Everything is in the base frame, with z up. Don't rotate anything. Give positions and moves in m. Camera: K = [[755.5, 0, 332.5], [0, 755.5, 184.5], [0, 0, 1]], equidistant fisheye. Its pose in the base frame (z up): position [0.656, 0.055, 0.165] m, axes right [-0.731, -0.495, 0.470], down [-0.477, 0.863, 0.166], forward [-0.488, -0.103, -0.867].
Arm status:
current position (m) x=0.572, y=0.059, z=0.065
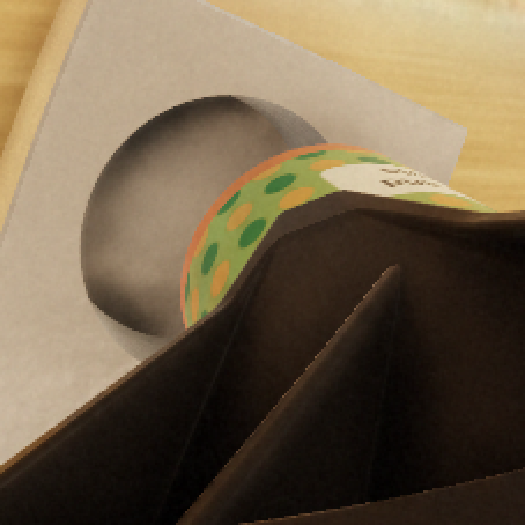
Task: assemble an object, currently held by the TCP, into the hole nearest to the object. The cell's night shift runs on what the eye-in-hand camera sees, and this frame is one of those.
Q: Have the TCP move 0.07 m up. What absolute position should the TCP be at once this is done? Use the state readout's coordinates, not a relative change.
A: x=0.572, y=0.059, z=0.135
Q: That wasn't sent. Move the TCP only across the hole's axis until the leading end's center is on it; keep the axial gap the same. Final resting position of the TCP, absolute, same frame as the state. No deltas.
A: x=0.590, y=0.062, z=0.065
